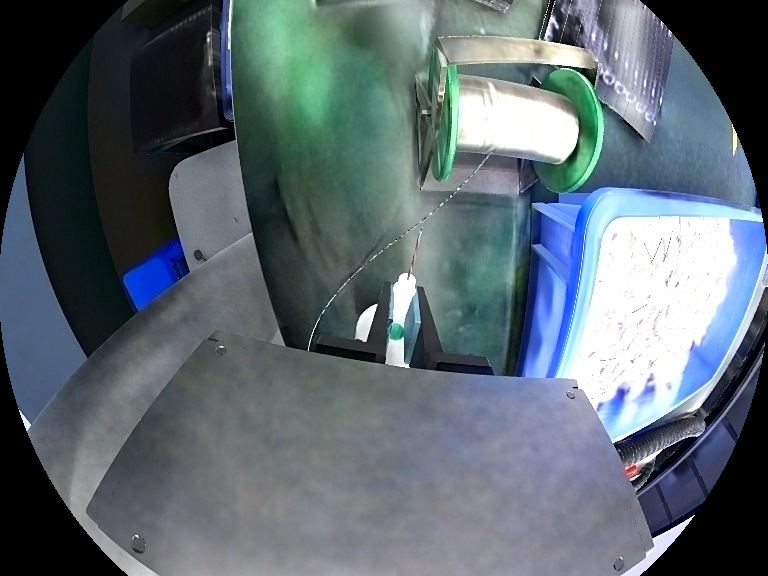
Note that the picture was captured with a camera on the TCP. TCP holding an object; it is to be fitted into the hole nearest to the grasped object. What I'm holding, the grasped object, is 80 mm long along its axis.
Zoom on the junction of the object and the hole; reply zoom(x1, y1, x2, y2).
zoom(340, 250, 470, 380)
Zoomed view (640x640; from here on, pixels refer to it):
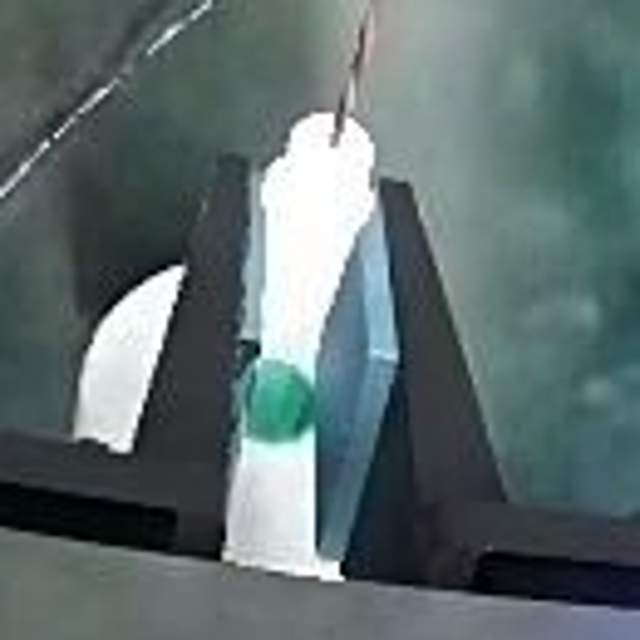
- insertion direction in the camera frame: [-0.15, 0.67, 0.73]
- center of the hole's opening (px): [271, 401]
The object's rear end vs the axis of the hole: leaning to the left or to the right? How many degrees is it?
0.4° left
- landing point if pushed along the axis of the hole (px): [251, 404]
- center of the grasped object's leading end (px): [286, 295]
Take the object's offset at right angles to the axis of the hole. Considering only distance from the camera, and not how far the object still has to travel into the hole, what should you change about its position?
Move it farther from the camera
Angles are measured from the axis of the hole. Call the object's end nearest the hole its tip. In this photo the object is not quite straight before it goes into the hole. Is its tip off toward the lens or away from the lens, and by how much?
Away from the lens, 9.4°
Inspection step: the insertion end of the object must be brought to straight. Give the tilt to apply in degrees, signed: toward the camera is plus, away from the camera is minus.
9.4°
